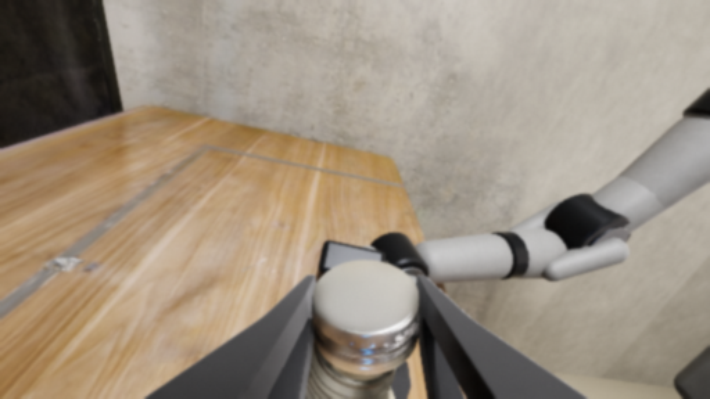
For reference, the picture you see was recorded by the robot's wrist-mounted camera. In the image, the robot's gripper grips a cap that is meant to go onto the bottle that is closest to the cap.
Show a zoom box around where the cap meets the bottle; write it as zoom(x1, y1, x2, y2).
zoom(250, 209, 440, 399)
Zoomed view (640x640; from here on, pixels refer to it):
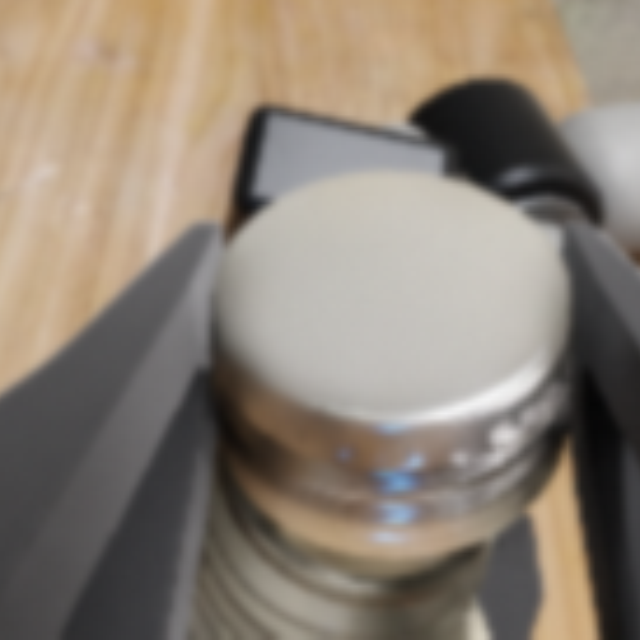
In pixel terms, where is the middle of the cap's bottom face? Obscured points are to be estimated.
x=391, y=393
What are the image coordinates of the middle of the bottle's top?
x=363, y=450
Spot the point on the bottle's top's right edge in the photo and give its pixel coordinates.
x=502, y=510
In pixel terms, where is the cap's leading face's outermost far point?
x=430, y=276
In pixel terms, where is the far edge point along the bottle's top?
x=399, y=349
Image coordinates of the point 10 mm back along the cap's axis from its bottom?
x=391, y=325
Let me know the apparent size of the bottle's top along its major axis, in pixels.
297
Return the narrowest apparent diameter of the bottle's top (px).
240
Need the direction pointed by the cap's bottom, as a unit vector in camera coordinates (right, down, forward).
[0.01, 0.90, 0.43]
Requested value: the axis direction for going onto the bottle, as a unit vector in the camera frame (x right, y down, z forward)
[-0.23, 0.87, 0.44]
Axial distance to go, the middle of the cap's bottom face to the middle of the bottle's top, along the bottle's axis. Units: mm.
10.2 mm
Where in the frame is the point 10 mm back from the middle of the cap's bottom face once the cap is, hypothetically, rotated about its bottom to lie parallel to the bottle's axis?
x=414, y=328
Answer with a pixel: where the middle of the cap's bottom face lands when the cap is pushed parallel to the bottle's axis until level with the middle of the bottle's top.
x=369, y=455
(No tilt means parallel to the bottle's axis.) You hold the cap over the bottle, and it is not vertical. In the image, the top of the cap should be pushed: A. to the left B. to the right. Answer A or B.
B
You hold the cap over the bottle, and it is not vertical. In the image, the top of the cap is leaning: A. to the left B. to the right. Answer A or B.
A
